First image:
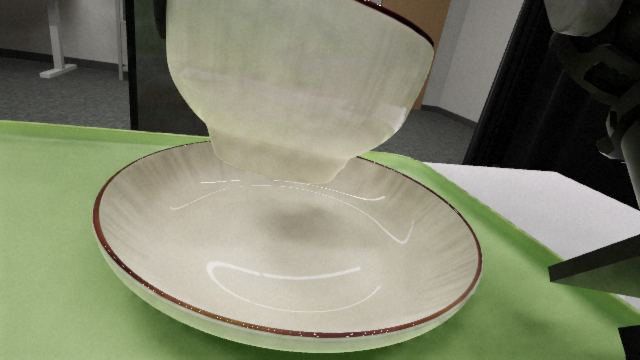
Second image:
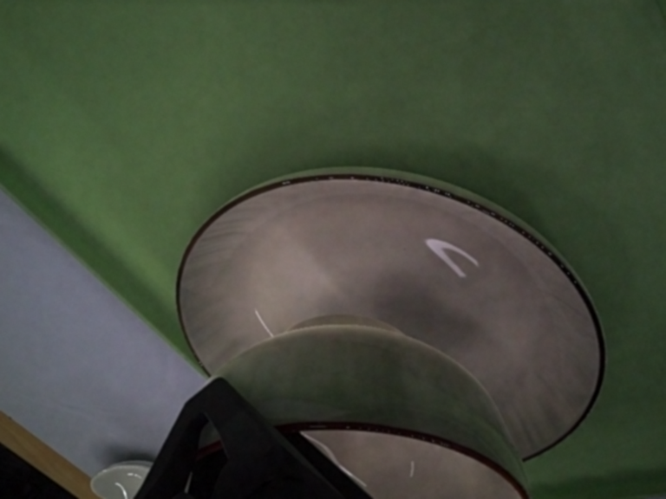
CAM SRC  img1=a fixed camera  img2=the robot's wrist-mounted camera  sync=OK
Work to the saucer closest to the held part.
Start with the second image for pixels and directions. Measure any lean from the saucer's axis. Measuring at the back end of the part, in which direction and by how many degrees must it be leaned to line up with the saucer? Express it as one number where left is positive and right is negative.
+11°

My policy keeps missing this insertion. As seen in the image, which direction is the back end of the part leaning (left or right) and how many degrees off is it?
Right, 11 degrees

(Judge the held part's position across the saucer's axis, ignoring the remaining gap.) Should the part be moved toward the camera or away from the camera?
away from the camera

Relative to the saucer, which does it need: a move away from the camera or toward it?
away

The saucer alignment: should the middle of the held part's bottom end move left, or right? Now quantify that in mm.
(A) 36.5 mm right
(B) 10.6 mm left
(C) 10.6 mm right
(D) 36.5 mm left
C
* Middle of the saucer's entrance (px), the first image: [300, 194]
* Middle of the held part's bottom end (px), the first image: [275, 164]
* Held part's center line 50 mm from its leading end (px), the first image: [298, 59]
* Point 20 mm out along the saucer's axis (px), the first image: [306, 158]
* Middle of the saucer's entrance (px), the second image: [374, 356]
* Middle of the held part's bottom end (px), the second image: [345, 362]
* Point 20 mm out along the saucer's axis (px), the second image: [364, 394]
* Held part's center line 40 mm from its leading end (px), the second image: [340, 454]
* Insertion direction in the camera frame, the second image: [0.24, -0.63, 0.74]
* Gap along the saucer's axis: 16.0 mm
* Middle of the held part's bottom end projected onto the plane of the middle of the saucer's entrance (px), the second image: [354, 333]
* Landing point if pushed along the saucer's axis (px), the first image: [271, 193]
